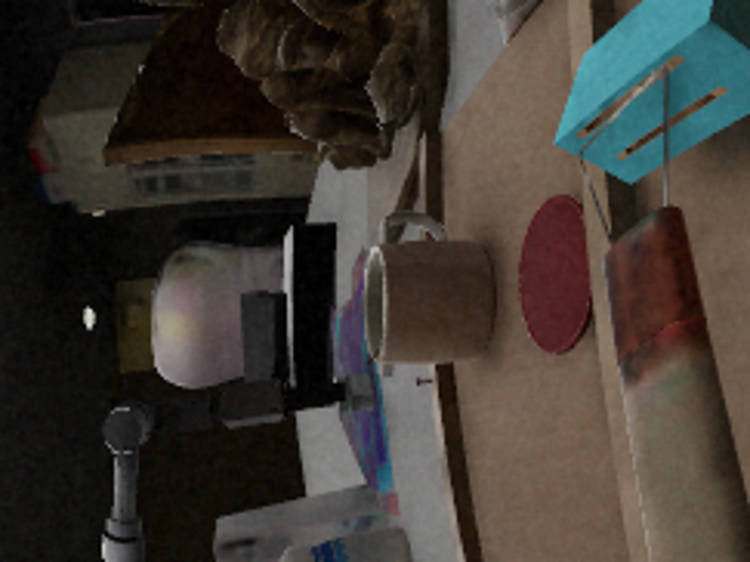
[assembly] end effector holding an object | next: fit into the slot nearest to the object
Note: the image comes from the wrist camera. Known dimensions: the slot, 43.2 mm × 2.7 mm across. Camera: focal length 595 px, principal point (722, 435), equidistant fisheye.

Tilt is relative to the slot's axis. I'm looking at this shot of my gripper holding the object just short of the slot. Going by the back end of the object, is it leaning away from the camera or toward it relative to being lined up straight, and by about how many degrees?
Toward the camera, 11°

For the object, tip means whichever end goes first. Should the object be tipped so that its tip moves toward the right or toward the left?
Its tip should move toward the right.

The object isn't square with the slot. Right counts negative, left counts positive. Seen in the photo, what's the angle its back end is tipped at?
-16°

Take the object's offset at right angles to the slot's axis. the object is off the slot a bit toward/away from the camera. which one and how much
toward, 3.2 mm
